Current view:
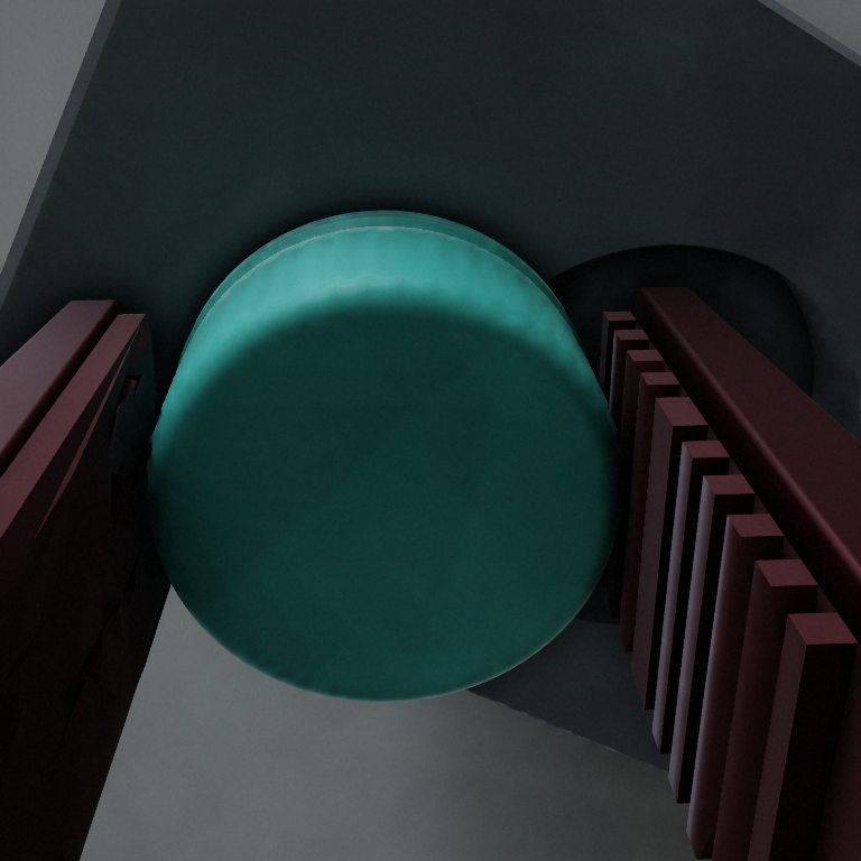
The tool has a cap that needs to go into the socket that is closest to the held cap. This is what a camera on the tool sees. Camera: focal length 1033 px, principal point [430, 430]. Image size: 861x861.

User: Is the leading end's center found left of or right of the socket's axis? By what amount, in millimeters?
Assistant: left, 20.2 mm

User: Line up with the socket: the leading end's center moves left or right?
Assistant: right

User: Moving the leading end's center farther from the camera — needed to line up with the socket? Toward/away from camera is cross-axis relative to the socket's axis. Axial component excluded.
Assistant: yes

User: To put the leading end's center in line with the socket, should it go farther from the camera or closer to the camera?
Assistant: farther

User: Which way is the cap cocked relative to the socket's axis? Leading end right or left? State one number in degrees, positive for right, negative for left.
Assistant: -0.8

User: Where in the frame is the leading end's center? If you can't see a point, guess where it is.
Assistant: [385, 414]

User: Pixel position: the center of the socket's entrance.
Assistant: [650, 451]

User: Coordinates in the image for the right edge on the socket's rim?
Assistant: [859, 393]

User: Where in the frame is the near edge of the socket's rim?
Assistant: [606, 254]

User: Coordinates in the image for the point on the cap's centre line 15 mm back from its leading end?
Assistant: [388, 502]

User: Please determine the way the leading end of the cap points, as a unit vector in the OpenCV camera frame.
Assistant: [-0.05, -0.41, 0.91]

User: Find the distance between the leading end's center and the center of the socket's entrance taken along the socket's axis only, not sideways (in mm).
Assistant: 0.8 mm

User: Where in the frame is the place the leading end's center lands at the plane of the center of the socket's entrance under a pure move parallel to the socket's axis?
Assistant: [385, 410]

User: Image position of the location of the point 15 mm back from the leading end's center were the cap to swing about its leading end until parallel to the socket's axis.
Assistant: [385, 505]

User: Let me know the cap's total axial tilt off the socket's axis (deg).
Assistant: 1.0°
